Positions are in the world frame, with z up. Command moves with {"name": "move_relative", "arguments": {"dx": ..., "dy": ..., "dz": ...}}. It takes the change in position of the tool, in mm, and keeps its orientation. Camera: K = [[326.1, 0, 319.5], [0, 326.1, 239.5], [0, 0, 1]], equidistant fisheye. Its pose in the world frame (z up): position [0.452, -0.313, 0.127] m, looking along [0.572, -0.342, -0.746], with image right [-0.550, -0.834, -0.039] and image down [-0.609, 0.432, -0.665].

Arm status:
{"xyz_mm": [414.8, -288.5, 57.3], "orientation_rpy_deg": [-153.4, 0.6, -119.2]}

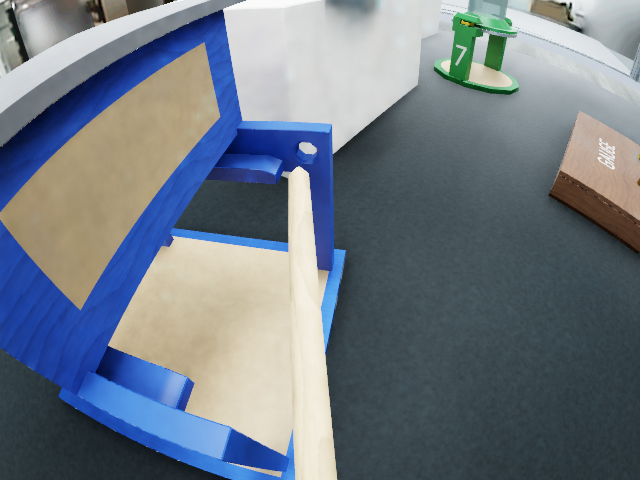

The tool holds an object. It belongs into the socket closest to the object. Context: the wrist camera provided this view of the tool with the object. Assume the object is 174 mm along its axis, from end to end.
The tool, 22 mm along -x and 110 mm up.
{"name": "move_relative", "arguments": {"dx": -22.0, "dy": 0.0, "dz": 110.0}}
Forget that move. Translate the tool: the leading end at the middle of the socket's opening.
{"name": "move_relative", "arguments": {"dx": 9.0, "dy": -8.9, "dz": 0.4}}
